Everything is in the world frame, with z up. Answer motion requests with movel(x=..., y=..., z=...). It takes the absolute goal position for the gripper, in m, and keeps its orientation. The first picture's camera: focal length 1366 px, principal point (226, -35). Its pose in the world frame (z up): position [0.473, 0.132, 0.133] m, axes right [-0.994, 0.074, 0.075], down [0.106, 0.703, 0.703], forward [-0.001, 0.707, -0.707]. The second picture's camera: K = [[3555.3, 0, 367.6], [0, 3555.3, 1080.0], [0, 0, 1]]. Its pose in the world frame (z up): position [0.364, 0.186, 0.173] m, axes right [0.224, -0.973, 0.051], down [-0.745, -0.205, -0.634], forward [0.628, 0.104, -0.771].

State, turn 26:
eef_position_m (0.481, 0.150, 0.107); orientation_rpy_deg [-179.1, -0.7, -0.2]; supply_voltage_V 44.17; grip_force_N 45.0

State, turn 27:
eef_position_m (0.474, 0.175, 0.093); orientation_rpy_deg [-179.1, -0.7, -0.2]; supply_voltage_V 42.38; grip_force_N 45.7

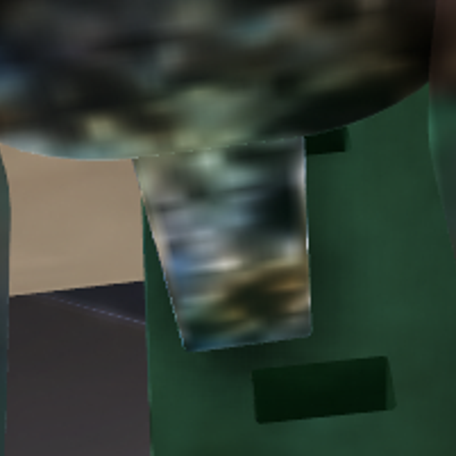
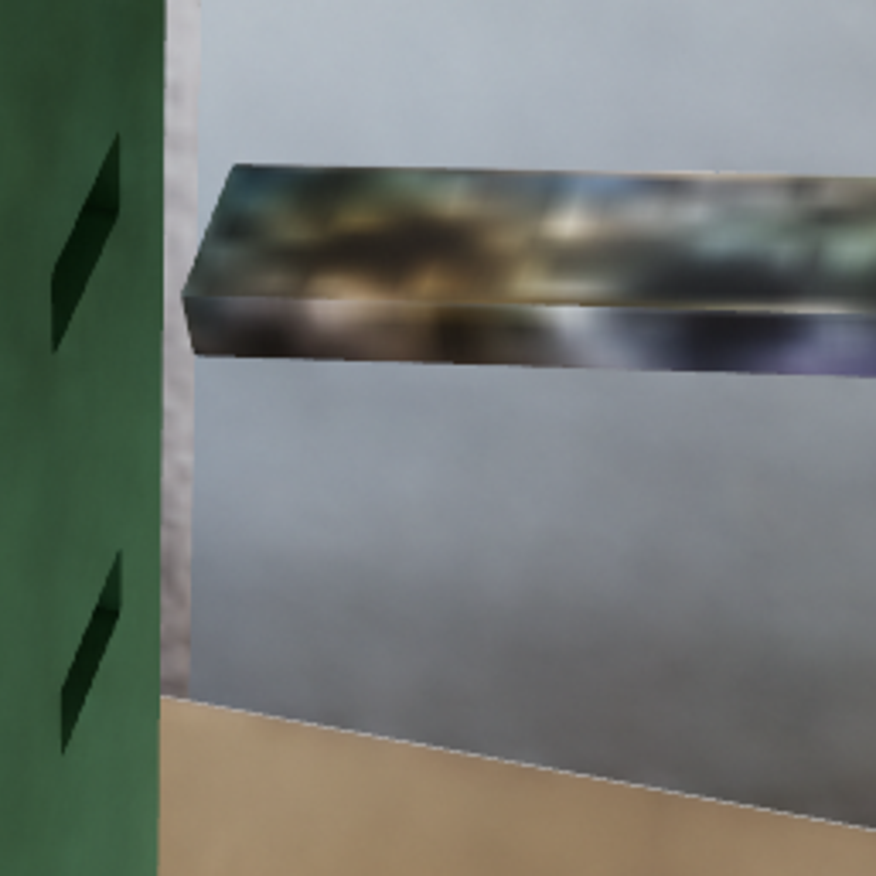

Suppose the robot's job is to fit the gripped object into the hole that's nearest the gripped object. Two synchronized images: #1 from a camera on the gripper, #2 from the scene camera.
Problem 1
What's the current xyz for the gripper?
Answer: (0.474, 0.175, 0.093)
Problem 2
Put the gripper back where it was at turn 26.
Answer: movel(x=0.481, y=0.150, z=0.107)
